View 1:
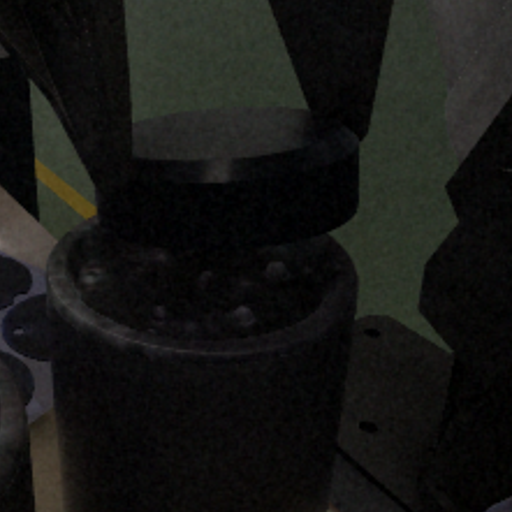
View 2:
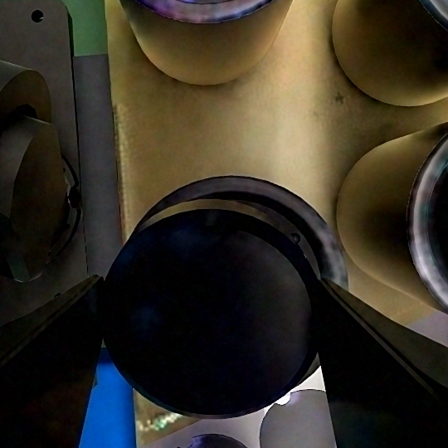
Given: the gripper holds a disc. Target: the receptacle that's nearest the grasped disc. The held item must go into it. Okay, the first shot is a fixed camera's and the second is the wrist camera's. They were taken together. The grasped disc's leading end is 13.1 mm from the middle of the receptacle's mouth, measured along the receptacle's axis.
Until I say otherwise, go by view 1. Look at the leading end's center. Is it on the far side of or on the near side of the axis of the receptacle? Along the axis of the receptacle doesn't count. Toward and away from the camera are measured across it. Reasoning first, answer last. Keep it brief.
Leading end at (222, 205), receptacle at (196, 261)
Gap along the axis ≈ 13.1 mm
Pushed straight in, it lands at (220, 254)
Its miss has a component of 7.2 px to the far side
Scale that way ≈ 2.12 px/mm
Offset = 7.2 / 2.12 = 3.4 mm
Answer: Far side

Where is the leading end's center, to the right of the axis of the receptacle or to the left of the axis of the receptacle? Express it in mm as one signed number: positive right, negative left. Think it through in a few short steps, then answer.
Leading end at (222, 205), receptacle at (196, 261)
Gap along the axis ≈ 13.1 mm
Pushed straight in, it lands at (220, 254)
Its miss has a component of 23.8 px right
Scale that way ≈ 4.3 px/mm
Offset = 23.8 / 4.3 = 5.5 mm
Answer: 5.5

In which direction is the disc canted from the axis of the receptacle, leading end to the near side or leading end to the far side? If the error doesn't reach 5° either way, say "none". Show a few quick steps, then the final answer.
Leading end at (222, 205)
10 mm back along its center line: (221, 164)
If it were straight, that would be at (224, 166)
The difference has a component of 2.8 px to the far side
At about 1.8 px/mm, that's 2.8 / 1.8 = 1.6 mm
Its back end leans asin(1.6 / 10) = 9° that way, so its leading end points to the near side
Answer: Near side

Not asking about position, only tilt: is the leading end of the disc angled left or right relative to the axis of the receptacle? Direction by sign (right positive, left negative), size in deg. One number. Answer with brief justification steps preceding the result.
Leading end at (222, 205)
10 mm back along its center line: (221, 164)
If it were straight, that would be at (224, 166)
The difference has a component of 3.6 px left
At about 4.53 px/mm, that's 3.6 / 4.53 = 0.8 mm
Its back end leans asin(0.8 / 10) = 5° that way, so its leading end points right
Answer: 5
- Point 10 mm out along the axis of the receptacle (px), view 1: (197, 223)
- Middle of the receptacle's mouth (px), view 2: (231, 292)
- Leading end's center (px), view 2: (210, 299)
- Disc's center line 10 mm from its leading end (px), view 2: (210, 312)
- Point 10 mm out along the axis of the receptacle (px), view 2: (232, 297)
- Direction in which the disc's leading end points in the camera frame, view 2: [0.07, -0.22, 0.97]
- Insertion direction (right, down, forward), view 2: [0.06, -0.04, 1.00]
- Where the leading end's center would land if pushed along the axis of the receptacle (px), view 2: (210, 291)
